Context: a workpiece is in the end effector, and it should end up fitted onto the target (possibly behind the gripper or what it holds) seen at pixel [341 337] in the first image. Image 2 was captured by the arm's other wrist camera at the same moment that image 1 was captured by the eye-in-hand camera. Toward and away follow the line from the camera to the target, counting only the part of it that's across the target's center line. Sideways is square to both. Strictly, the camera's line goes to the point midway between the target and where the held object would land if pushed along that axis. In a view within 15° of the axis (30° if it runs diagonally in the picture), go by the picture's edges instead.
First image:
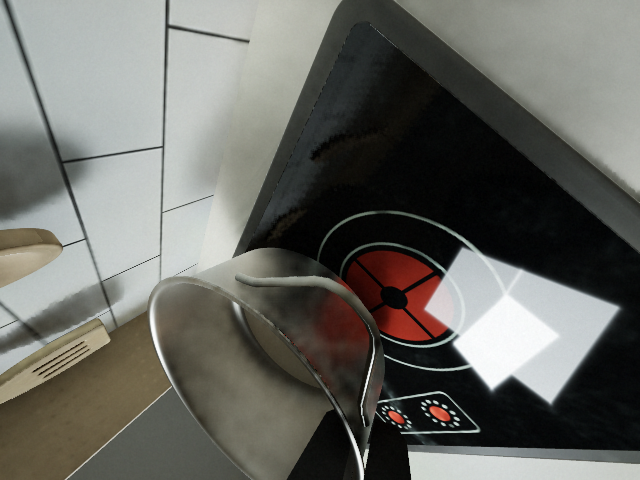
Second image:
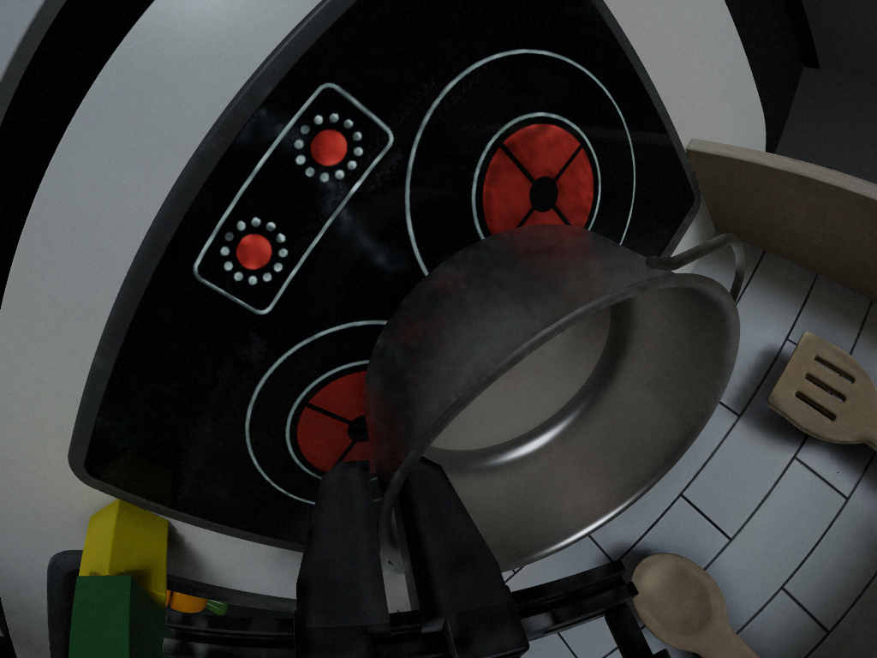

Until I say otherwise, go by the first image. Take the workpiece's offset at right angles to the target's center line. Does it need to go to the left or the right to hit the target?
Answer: right

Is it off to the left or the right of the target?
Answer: left

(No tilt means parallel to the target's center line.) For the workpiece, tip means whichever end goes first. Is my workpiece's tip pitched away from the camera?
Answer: Yes.

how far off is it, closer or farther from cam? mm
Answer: closer, 6 mm

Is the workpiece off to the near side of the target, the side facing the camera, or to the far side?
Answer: near
